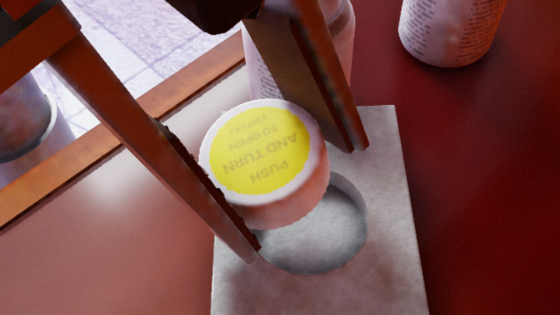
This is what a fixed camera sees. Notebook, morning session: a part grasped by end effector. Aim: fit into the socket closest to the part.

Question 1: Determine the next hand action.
Swing the part's rear end 9 degrees right and 3 degrees away from the camera, pivoting on its bottom. Shift the part 11.0 mm right and 6.2 mm towards the camera. Then push it straight in.
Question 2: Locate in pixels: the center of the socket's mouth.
(307,217)
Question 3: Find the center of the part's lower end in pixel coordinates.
(270,174)
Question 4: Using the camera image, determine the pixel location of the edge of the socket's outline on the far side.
(303,166)
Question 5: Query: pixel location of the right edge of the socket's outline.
(368,213)
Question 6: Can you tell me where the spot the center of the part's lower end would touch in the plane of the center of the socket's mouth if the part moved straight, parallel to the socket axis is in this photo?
(273,202)
